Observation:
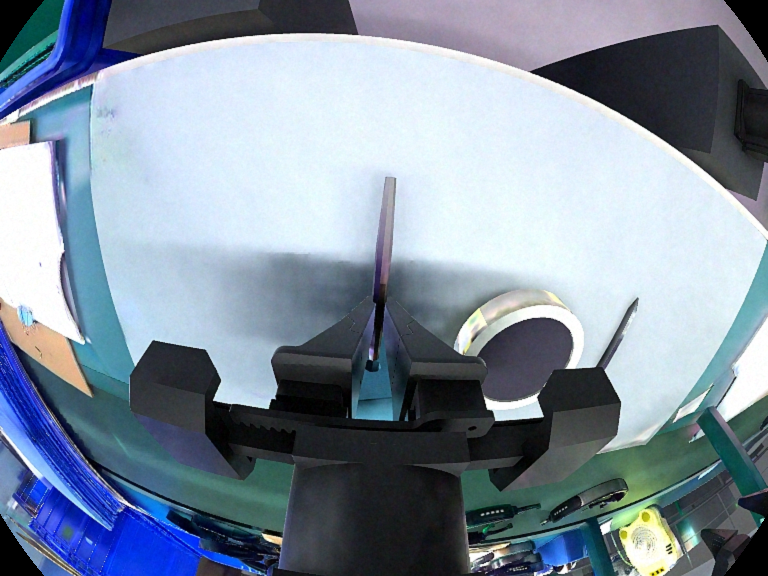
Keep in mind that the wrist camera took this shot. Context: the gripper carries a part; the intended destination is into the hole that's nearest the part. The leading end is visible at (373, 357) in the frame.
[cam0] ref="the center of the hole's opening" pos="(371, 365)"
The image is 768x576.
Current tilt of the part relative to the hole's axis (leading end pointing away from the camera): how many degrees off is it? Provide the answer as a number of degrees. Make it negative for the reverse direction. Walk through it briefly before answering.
If it were straight, the part would be seen about 49° from end-on
It's seen about 51° from end-on
Its back end leans 51 - 49 = 2° further from the camera, so its leading end points nearer to the camera
Answer: -2

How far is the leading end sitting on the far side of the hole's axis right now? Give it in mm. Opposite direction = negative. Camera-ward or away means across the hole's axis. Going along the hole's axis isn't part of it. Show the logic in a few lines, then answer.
Leading end at (373, 357), hole at (371, 365)
Gap along the axis ≈ 6.8 mm
Pushed straight in, it lands at (372, 366)
Its miss has a component of 0.2 px nearer to the camera
Scale that way ≈ 1.11 px/mm
Offset = 0.2 / 1.11 = 0.2 mm
Answer: -0.2

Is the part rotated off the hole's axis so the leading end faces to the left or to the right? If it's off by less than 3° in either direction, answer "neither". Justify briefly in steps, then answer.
Leading end at (373, 357)
50 mm back along its center line: (381, 280)
If it were straight, that would be at (386, 282)
The difference has a component of 6.1 px to the left
At about 1.99 px/mm, that's 6.1 / 1.99 = 3.1 mm
Its back end leans asin(3.1 / 50) = 4° that way, so its leading end points to the right
Answer: Right
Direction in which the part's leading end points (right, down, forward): [-0.09, 0.89, 0.44]
